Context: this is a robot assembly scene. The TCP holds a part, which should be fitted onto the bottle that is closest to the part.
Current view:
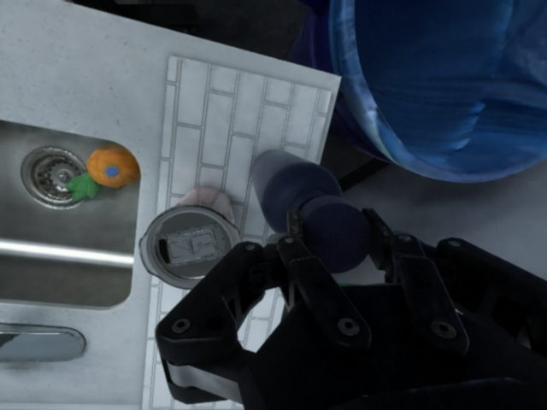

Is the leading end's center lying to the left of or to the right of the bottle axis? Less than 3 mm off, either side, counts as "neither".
neither

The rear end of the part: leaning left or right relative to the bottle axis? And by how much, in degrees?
Left, 9.6 deg

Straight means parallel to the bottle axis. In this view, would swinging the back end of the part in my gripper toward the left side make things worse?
Yes

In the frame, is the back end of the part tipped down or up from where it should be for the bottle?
up

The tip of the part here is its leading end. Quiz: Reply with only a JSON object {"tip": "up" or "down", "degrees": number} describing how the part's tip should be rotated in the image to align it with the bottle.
{"tip": "up", "degrees": 3.5}

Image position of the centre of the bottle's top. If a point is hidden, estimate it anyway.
(318, 220)

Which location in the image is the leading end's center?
(327, 226)

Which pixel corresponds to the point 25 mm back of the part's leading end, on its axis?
(334, 238)

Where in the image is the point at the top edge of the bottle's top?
(319, 195)

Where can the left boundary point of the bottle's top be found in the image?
(293, 221)

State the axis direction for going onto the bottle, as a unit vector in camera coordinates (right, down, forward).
[-0.14, -0.27, 0.95]

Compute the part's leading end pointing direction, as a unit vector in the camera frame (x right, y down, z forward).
[0.03, -0.21, 0.98]

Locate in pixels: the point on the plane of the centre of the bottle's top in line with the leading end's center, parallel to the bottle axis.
(320, 219)

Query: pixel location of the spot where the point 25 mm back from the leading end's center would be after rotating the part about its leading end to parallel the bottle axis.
(341, 240)
